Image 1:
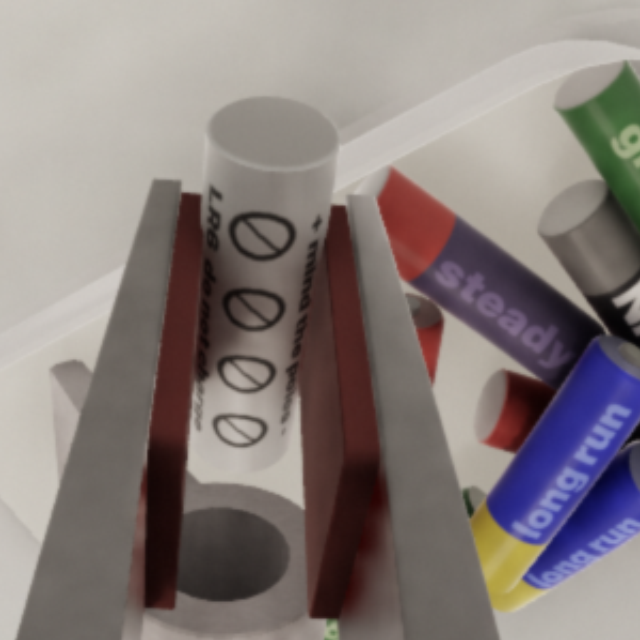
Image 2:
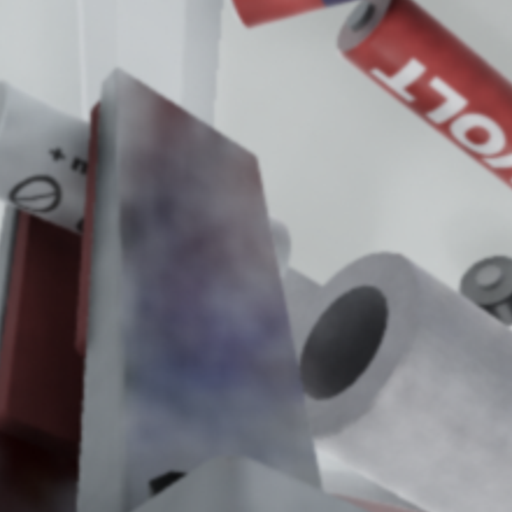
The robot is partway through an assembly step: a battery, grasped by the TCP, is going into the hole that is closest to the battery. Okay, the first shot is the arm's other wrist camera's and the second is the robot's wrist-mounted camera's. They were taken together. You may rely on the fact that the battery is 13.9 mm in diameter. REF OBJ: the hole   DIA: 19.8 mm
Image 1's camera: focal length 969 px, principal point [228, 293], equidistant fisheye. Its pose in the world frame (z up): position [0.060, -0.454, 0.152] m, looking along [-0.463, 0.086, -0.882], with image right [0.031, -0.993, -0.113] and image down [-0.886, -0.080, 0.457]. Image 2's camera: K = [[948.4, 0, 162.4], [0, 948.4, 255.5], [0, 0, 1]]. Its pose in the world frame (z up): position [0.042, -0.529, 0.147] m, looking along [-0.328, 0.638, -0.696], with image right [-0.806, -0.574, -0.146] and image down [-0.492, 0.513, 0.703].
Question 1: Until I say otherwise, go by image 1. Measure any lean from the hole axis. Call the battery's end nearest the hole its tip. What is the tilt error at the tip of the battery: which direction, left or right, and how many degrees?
Left, 2°
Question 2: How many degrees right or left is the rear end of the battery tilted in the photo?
2° right.
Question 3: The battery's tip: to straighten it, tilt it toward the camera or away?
Toward, by 14°.
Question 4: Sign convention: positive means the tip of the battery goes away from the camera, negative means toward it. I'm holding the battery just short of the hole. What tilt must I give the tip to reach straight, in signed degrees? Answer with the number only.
-14
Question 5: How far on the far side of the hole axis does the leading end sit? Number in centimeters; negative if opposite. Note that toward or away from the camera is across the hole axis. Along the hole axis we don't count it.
0.44
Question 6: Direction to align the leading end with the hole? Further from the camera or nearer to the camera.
nearer
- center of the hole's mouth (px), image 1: [220, 552]
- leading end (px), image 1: [238, 442]
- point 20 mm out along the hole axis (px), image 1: [224, 439]
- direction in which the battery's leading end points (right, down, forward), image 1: [-0.07, 0.74, 0.67]
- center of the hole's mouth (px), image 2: [341, 341]
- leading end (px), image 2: [267, 264]
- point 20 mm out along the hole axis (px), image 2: [240, 279]
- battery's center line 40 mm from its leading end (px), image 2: [44, 160]
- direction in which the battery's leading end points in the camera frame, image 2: [0.78, 0.34, 0.53]
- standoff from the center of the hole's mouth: 1.64 cm
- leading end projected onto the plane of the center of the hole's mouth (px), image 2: [348, 315]
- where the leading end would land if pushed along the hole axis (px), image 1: [234, 532]
